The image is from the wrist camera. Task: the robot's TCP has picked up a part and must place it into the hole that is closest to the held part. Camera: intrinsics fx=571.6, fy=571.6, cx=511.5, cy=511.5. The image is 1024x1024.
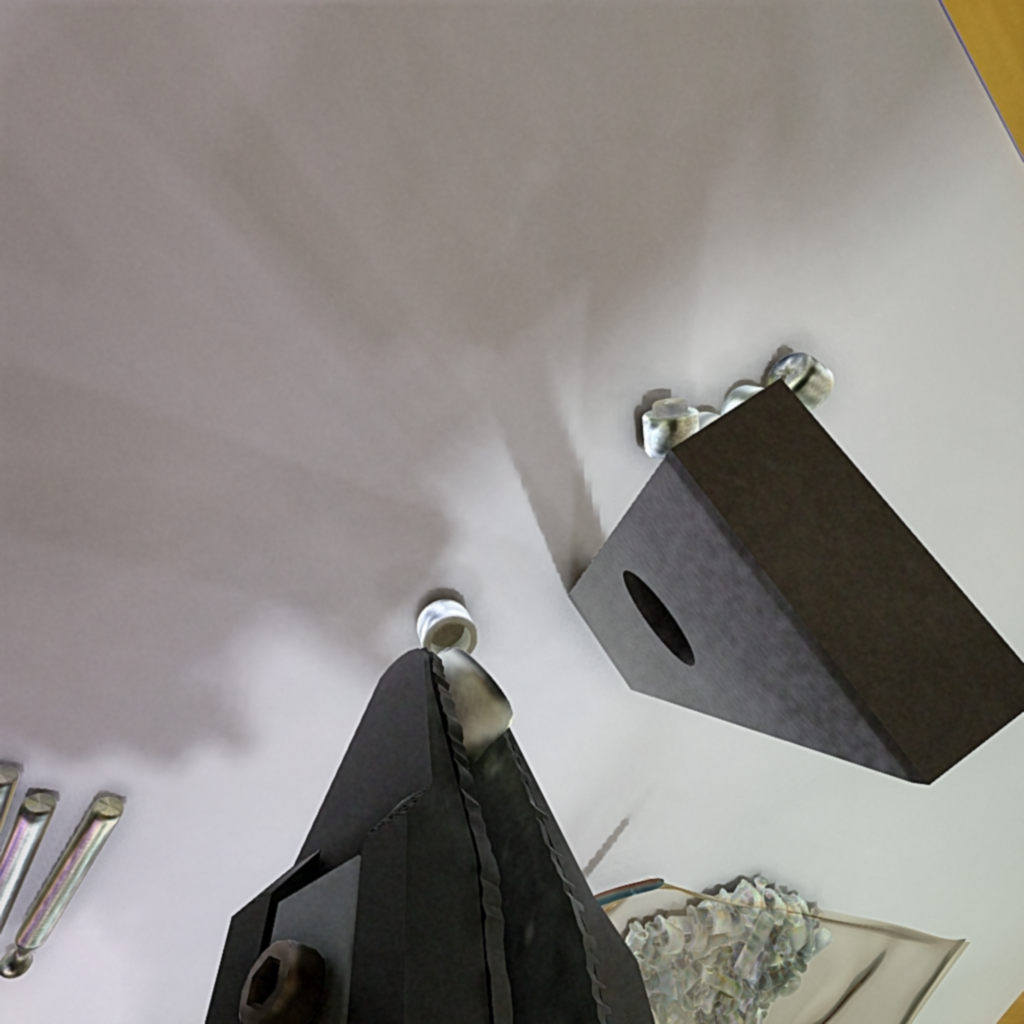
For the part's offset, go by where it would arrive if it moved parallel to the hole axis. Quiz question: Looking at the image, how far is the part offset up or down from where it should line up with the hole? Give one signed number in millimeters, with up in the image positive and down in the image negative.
+6.7 mm
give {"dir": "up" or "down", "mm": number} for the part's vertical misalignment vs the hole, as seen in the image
{"dir": "up", "mm": 6.7}
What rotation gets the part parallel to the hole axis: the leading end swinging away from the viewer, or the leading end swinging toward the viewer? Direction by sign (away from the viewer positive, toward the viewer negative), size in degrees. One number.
-13
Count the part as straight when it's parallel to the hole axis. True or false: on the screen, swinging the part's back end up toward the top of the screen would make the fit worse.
False
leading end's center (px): [485, 678]
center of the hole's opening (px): [657, 617]
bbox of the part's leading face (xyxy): [454, 640, 518, 716]
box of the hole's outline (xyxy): [623, 570, 694, 666]
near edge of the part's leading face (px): [489, 670]
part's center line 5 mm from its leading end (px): [460, 701]
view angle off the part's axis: 81 degrees
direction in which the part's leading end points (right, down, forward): [0.73, -0.58, 0.36]
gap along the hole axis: 26.9 mm
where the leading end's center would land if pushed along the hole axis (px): [632, 579]
